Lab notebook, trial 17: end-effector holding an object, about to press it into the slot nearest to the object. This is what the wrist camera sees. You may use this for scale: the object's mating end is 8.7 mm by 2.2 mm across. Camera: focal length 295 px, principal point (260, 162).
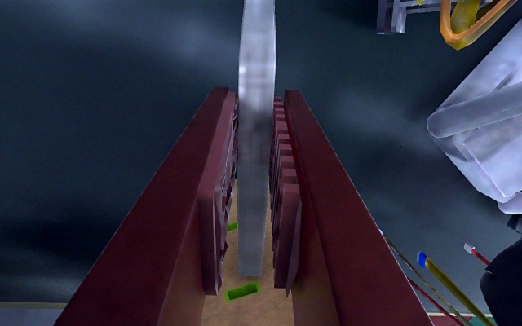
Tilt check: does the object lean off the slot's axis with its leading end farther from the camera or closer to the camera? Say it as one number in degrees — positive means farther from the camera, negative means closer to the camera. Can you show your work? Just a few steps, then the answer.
Leading end at (249, 273)
50 mm back along its center line: (255, 155)
If it were straight, that would be at (229, 154)
The difference has a component of 3.9 px closer to the camera
At about 1.74 px/mm, that's 3.9 / 1.74 = 2.2 mm
Its back end leans asin(2.2 / 50) = 3° that way, so its leading end points farther from the camera
Final answer: 3
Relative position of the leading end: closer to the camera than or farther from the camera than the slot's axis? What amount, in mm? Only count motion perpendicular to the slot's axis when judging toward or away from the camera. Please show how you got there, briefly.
Leading end at (249, 273), slot at (242, 291)
Gap along the axis ≈ 1.5 mm
Pushed straight in, it lands at (250, 276)
Its miss has a component of 12.9 px farther from the camera
Scale that way ≈ 2.37 px/mm
Offset = 12.9 / 2.37 = 5.4 mm
Final answer: farther, 5.4 mm
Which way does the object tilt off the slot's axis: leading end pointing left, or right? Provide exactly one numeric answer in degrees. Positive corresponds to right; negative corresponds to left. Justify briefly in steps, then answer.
Leading end at (249, 273)
50 mm back along its center line: (255, 155)
If it were straight, that would be at (229, 154)
The difference has a component of 25.4 px right
At about 3.61 px/mm, that's 25.4 / 3.61 = 7.0 mm
Its back end leans asin(7.0 / 50) = 8° that way, so its leading end points left
Final answer: -8
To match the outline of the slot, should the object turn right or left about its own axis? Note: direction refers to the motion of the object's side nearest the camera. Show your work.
Across its leading end, its midline runs from (238, 273) to (261, 273)
Matched to the slot, that would run from (238, 276) to (261, 271)
So it's rolled about 15° left
Final answer: right
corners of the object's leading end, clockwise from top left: (238, 271), (261, 271), (261, 276), (238, 276)
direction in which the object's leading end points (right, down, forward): [-0.05, 0.85, 0.52]
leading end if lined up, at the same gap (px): (242, 288)
